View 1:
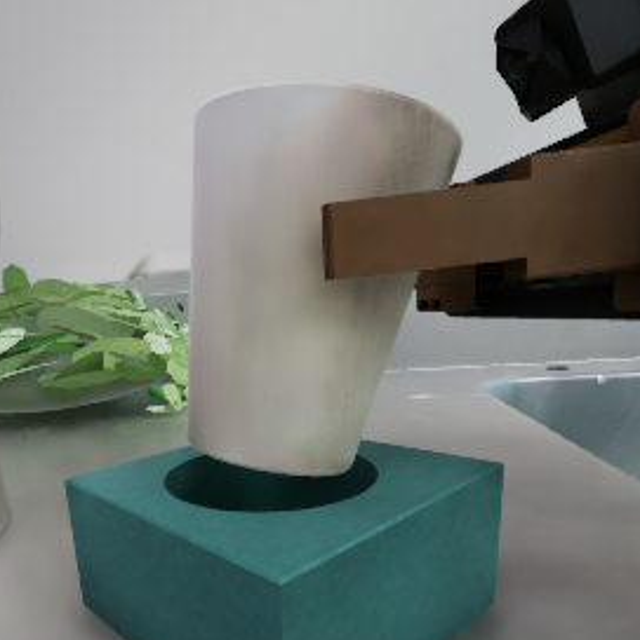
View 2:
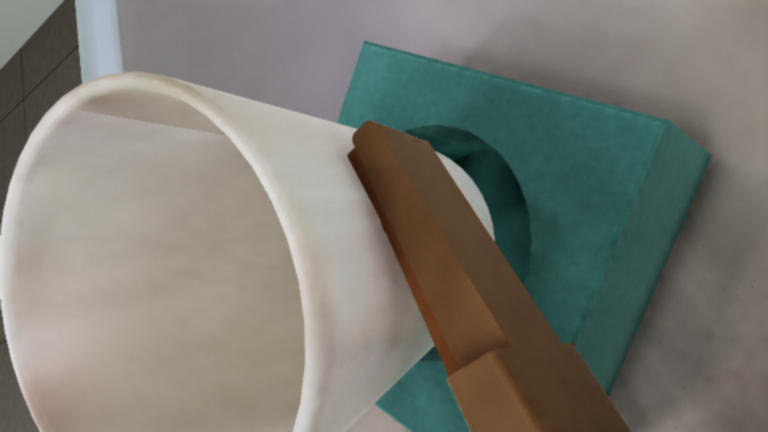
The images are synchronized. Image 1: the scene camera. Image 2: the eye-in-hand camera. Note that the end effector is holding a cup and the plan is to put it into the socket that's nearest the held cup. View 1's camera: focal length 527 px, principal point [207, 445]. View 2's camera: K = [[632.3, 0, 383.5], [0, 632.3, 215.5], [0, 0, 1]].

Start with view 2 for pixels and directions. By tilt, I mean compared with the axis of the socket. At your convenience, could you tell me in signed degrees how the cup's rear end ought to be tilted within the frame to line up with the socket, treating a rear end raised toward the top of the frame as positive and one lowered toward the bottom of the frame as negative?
+10°
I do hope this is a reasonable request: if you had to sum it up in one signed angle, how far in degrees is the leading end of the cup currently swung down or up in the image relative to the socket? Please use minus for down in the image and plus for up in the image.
+10°
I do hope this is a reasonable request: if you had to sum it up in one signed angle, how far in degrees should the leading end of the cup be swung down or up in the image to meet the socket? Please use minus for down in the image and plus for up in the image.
-10°
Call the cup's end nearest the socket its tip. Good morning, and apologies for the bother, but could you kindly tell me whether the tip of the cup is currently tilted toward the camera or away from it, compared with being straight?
Away
